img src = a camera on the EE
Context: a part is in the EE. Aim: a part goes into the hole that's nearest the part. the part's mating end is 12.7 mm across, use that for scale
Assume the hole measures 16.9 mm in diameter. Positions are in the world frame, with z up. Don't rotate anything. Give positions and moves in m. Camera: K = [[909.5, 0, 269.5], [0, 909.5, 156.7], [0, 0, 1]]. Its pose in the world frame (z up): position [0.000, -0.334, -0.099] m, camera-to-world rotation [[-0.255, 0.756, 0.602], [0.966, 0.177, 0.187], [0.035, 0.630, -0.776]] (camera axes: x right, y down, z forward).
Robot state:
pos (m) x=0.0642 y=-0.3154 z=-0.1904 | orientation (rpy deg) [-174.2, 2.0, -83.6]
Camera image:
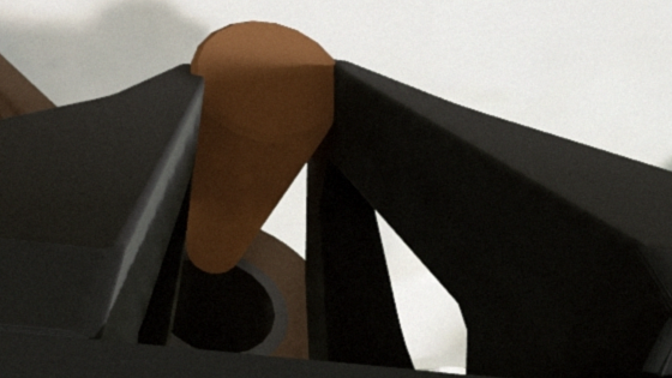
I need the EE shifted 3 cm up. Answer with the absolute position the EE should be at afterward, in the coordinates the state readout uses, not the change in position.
x=0.0642 y=-0.3154 z=-0.1604
